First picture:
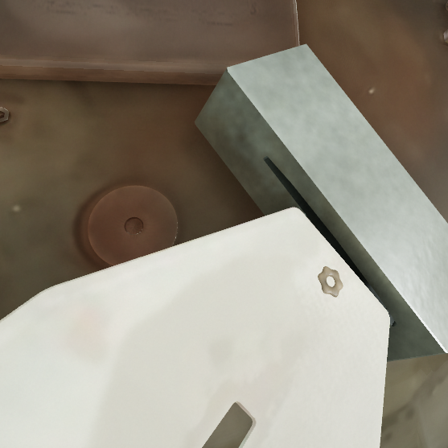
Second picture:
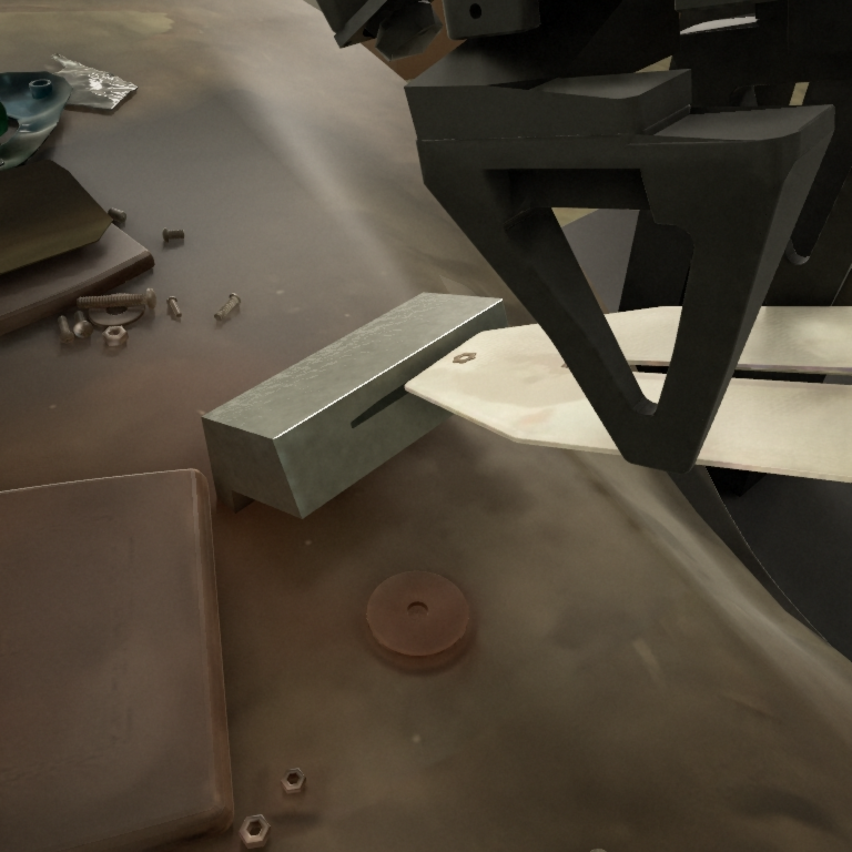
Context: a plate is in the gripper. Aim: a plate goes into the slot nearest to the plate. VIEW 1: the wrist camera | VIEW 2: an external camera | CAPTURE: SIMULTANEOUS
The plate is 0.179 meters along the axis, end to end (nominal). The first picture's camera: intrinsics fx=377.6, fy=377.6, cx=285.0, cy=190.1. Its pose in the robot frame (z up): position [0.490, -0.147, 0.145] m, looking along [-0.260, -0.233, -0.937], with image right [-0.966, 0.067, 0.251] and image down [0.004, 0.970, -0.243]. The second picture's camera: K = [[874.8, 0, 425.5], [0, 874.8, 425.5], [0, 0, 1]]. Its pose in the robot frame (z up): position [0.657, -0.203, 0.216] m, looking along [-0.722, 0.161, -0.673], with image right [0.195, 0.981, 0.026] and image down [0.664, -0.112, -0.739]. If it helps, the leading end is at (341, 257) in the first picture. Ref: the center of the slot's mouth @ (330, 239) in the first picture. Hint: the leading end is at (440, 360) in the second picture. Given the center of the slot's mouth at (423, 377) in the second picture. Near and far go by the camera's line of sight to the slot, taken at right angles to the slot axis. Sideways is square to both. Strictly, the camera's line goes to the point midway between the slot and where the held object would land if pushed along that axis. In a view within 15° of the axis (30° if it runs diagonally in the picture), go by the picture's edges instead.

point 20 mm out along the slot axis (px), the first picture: (289, 280)
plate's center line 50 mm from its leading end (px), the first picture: (230, 431)
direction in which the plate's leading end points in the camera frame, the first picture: [0.50, -0.49, 0.71]
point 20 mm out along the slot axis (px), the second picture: (468, 385)
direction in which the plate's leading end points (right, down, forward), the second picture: [-0.74, -0.06, 0.67]
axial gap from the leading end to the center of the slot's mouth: 0.5 cm
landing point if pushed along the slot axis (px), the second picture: (429, 358)
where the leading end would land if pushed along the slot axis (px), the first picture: (350, 247)
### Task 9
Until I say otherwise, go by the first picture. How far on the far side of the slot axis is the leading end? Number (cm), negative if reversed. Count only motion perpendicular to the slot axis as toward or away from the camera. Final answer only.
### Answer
-0.3
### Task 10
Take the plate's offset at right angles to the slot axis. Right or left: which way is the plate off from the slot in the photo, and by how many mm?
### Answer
Right, 5 mm
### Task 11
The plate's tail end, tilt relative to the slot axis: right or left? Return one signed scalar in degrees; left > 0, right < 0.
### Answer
-7
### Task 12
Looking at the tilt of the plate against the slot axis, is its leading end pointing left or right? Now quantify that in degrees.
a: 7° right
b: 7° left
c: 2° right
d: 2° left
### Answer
b
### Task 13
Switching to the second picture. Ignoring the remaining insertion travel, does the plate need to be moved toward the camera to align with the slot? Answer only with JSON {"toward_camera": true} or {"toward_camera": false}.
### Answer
{"toward_camera": true}
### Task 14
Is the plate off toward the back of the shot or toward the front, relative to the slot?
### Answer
Toward the back
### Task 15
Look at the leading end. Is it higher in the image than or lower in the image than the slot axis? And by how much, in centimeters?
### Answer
higher, 0.6 cm
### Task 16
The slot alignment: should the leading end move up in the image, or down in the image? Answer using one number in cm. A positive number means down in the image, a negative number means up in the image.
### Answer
+0.6
